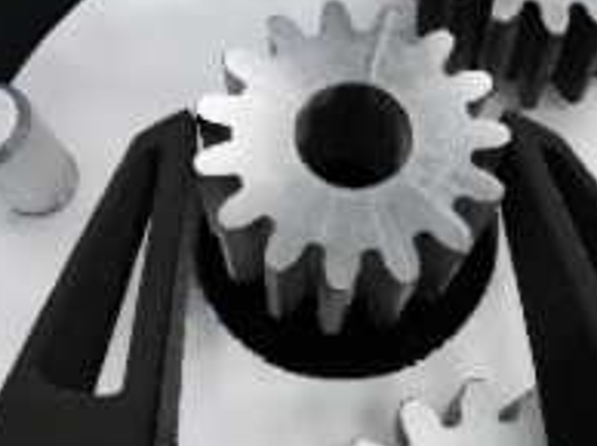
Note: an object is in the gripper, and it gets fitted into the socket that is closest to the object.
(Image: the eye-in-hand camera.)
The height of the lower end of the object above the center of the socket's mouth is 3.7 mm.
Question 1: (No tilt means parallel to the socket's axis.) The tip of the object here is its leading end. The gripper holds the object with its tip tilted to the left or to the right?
The tip is tilted to the left.

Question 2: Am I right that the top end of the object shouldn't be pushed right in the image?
Yes

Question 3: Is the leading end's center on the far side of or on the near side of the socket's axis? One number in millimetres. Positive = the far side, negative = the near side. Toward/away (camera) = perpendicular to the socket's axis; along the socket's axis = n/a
2.5

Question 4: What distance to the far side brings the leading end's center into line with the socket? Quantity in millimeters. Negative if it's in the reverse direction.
-2.5
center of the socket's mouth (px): (343, 225)
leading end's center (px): (342, 203)
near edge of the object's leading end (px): (354, 334)
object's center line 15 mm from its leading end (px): (348, 166)
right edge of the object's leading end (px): (472, 194)
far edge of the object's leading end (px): (331, 85)
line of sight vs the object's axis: 20°
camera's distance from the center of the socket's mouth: 13.6 cm
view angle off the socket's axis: 19°
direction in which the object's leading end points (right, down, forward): [0.02, 0.42, 0.91]
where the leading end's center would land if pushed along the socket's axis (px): (343, 211)
